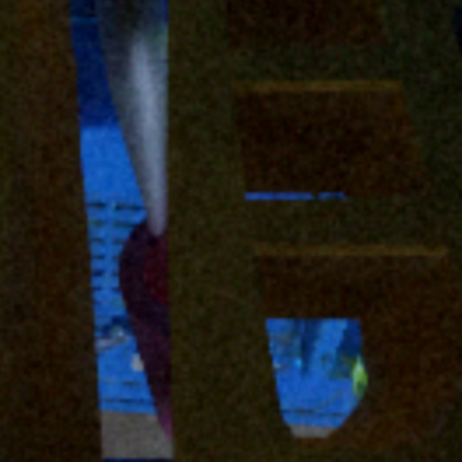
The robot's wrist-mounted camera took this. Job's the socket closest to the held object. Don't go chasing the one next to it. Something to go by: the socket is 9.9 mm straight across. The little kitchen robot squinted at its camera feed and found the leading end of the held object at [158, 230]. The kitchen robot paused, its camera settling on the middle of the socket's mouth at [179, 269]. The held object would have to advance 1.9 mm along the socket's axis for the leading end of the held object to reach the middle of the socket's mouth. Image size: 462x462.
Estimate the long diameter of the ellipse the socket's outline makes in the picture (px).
76 px
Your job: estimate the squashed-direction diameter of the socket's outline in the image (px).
72 px
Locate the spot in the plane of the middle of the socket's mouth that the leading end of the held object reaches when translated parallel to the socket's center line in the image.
[159, 236]
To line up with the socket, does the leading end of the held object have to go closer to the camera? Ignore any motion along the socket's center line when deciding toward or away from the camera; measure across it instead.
Yes
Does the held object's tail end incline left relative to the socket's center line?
No
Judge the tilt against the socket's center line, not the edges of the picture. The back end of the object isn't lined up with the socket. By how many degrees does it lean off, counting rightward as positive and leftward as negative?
+3°
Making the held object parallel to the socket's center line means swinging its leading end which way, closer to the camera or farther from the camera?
Farther
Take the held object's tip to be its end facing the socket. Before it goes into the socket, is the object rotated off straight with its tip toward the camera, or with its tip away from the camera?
It's rotated with its tip toward the camera.
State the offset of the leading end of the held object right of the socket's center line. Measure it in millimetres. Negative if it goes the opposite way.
-1.7
